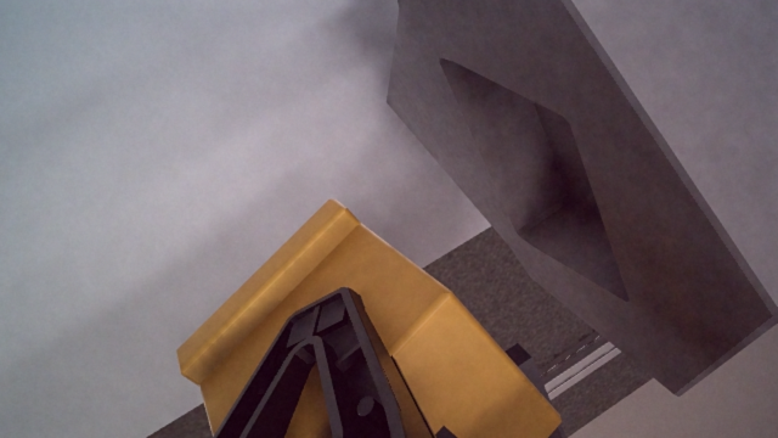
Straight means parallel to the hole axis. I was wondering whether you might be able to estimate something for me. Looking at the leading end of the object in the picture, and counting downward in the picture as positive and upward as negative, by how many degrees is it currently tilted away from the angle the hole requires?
-12°

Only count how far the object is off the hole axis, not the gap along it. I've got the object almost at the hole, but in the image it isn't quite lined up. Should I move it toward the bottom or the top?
top

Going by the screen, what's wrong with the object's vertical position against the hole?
It's low

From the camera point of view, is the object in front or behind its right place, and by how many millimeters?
In front, 1.2 mm
